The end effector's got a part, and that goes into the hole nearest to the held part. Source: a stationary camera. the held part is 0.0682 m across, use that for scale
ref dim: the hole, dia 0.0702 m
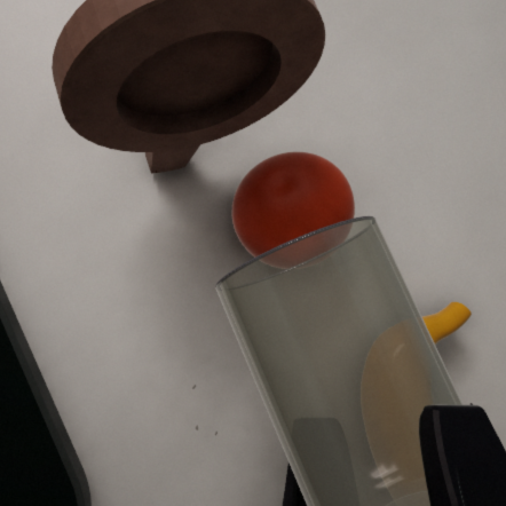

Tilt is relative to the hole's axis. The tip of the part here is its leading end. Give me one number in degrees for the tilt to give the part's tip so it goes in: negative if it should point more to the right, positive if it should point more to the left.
-3.1°

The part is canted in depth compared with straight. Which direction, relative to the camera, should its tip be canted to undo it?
Toward the camera

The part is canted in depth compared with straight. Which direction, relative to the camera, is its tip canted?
Away from the camera

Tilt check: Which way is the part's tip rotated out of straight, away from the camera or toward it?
The tip is rotated 5.5° away from the camera.

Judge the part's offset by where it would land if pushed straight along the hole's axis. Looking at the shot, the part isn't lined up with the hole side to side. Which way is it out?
Right

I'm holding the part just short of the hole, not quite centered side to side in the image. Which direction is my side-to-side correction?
Leftward.

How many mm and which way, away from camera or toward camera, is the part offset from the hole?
8.8 mm away from the camera.
